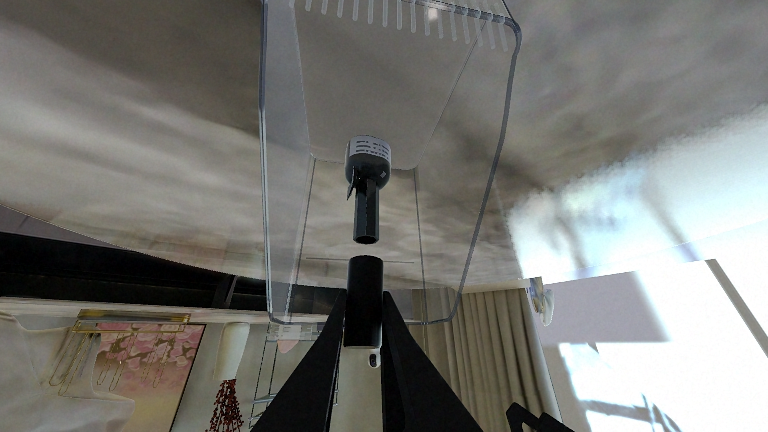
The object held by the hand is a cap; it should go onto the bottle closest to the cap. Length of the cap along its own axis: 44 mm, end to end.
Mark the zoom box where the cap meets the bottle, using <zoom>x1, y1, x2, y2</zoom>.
<zoom>260, 160, 460, 360</zoom>
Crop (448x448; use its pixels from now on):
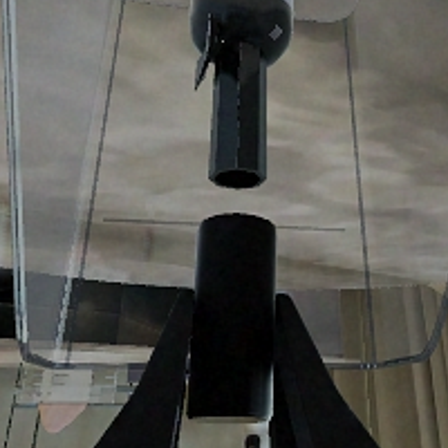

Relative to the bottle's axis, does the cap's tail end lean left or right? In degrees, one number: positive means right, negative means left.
-1

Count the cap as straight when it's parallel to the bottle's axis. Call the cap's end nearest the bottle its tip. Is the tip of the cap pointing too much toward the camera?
No

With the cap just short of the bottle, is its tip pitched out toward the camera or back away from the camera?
Back away from the camera
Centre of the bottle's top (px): (237, 179)
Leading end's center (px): (237, 229)
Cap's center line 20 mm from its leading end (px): (233, 307)
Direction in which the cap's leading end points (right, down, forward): [0.00, -0.83, 0.55]
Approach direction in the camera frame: [-0.01, -0.89, 0.46]
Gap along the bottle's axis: 14.1 mm
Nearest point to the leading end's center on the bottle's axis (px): (236, 229)
